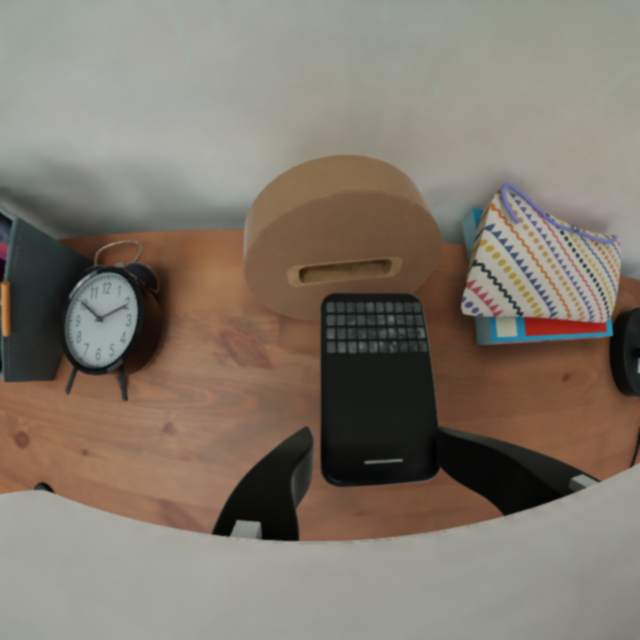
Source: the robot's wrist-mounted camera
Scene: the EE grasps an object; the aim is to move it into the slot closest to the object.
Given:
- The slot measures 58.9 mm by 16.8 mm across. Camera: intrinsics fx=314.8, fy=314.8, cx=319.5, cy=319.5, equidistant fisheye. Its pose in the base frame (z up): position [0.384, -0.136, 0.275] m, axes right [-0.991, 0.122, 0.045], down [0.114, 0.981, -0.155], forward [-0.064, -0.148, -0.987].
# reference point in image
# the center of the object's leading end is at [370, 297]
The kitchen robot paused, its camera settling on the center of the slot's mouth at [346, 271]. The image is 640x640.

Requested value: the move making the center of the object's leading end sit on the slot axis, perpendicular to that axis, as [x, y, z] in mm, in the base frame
[9.1, 2.7, -7.3]
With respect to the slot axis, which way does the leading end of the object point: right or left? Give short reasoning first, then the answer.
Leading end at [370, 297]
50 mm back along its center line: [377, 383]
If it were straight, that would be at [391, 381]
The difference has a component of 13.7 px left
At about 2.0 px/mm, that's 13.7 / 2.0 = 6.8 mm
Its tail end leans asin(6.8 / 50) = 8° that way, so its leading end points right
=> right
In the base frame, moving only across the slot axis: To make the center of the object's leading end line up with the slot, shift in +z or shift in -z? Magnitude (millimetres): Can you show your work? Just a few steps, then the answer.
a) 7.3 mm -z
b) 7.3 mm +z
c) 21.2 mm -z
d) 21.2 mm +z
Move right ≈ -10.7 mm, along [-0.97, -0.08, 0.22]
Move away from the camera ≈ 5.4 mm, along [-0.24, 0.34, -0.91]
z: -10.7 × 0.22 + 5.4 × -0.91 = -7.3 mm
=> a
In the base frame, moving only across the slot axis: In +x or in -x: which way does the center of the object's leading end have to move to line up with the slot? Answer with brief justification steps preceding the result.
Move right ≈ -10.7 mm, along [-0.97, -0.08, 0.22]
Move away from the camera ≈ 5.4 mm, along [-0.24, 0.34, -0.91]
x: -10.7 × -0.97 + 5.4 × -0.24 = 9.1 mm
=> +x
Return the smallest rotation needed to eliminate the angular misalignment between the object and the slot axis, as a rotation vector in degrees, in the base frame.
[3, -3, 7]
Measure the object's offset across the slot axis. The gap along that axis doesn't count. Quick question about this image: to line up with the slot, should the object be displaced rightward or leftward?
It should be displaced leftward.
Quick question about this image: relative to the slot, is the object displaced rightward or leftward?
It's displaced rightward.
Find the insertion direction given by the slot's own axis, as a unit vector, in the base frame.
[0.00, -0.94, -0.35]
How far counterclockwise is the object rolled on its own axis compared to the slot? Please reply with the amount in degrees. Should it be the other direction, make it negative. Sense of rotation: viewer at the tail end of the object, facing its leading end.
0
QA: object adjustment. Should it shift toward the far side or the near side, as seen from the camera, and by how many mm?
Far side, 5.4 mm
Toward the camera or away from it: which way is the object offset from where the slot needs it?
Toward
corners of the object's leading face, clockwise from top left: [327, 291], [415, 291], [409, 302], [327, 302]
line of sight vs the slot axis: 53°
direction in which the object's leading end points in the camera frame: [0.00, -0.89, 0.45]
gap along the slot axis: 25.8 mm
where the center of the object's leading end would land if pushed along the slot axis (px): [361, 262]
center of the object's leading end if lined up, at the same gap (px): [353, 306]
